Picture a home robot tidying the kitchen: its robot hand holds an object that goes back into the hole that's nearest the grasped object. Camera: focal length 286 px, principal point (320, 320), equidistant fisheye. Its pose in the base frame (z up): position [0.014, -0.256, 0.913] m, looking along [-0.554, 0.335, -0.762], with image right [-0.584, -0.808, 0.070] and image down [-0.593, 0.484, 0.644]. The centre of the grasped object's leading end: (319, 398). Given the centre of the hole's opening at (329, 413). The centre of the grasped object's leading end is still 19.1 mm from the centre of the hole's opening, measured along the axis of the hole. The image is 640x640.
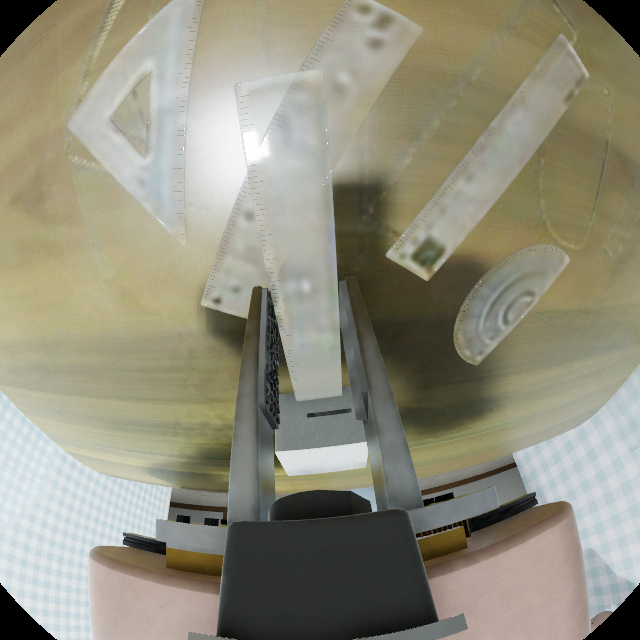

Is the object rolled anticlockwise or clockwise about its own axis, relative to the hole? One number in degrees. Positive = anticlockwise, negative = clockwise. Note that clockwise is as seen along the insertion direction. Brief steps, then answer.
Across its leading end, its midline runs from (297, 400) to (340, 395)
Matched to the hole, that would run from (297, 400) to (340, 395)
So it's rolled about 0°
=> 0

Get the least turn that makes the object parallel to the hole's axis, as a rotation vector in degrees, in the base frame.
[0, 0, 1]

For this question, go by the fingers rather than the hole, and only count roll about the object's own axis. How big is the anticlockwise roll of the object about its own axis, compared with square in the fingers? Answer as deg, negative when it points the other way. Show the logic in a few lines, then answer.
Across its leading end, its midline runs from (297, 400) to (340, 395)
Square in the fingers, that would run from (297, 400) to (340, 395)
So it's rolled about 0°
=> 0

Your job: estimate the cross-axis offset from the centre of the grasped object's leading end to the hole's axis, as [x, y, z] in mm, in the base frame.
[-2.6, -4.4, -0.2]
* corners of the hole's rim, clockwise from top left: (306, 413), (351, 408), (352, 412), (307, 417)
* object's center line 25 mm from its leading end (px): (315, 372)
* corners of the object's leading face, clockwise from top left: (297, 399), (340, 394), (341, 396), (297, 401)
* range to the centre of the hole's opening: 19.0 cm
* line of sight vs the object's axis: 34°
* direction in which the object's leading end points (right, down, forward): [0.08, 0.76, 0.65]
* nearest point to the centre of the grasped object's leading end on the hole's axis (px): (327, 397)
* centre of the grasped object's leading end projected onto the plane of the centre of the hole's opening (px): (321, 414)
